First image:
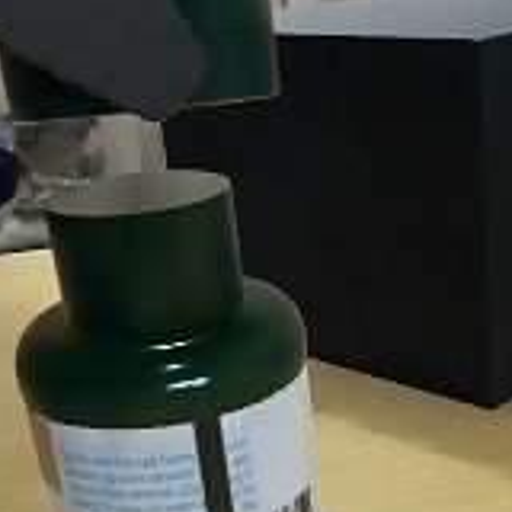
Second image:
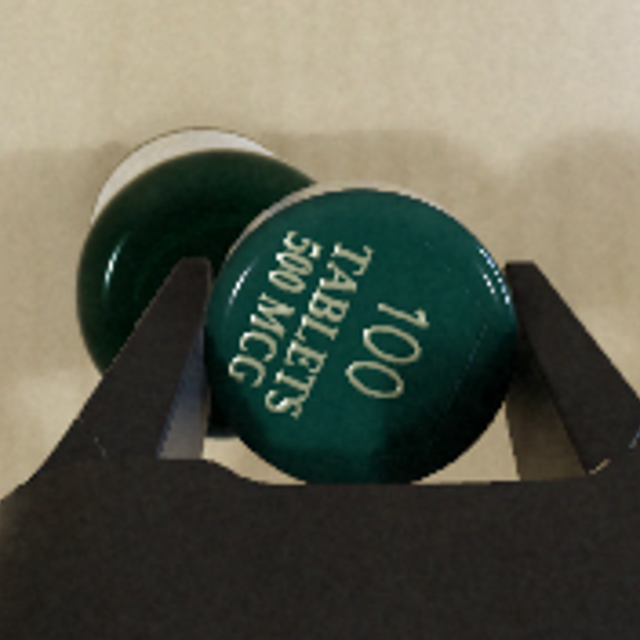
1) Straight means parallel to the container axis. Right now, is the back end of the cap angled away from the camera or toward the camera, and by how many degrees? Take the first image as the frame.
Away from the camera, 7.9 degrees
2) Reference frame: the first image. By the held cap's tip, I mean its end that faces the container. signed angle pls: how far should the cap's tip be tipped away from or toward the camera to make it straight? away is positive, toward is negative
+7.9°
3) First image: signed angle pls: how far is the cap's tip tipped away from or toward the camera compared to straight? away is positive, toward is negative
-7.9°
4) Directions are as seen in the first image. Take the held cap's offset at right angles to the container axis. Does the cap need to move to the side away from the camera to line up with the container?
Yes
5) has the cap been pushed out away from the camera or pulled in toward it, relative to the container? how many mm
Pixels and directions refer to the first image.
pulled in toward the camera, 15.3 mm
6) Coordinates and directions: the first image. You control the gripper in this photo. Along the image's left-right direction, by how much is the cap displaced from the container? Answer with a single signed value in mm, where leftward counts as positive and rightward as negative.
-3.7 mm
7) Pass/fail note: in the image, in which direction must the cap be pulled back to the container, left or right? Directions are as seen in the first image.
Left
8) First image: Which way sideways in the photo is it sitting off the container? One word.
right
